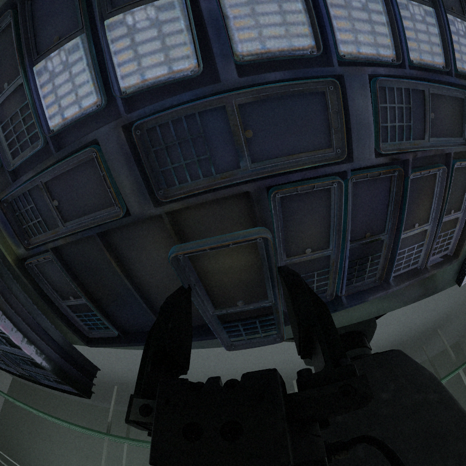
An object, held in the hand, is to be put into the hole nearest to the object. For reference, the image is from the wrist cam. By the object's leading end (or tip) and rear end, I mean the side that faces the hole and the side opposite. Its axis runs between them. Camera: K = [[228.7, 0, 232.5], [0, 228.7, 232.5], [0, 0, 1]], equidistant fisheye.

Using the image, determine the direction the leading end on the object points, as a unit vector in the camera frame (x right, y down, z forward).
[-0.06, -0.61, 0.79]
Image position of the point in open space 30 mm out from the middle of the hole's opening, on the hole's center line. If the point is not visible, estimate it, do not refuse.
(236, 304)
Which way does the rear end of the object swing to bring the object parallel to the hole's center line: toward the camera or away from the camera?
toward
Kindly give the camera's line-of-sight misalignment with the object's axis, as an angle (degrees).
56 deg
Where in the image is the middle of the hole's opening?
(233, 276)
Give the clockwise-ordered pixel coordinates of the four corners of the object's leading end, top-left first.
(167, 245), (268, 223), (284, 334), (226, 344)
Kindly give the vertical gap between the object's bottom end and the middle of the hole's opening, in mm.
32.3 mm
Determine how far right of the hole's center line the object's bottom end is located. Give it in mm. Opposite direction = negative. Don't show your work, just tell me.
3.8
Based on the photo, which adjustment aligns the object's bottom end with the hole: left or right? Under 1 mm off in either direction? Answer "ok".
left
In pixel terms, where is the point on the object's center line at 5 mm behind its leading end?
(241, 309)
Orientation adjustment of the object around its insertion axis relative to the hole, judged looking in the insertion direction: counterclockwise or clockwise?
counterclockwise
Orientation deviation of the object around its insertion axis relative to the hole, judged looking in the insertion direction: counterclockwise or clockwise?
clockwise
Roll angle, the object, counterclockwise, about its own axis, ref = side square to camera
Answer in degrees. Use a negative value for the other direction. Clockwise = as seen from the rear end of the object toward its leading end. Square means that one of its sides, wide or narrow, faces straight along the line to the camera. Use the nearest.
8
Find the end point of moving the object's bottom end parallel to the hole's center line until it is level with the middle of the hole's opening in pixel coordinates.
(238, 273)
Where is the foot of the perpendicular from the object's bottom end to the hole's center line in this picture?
(236, 307)
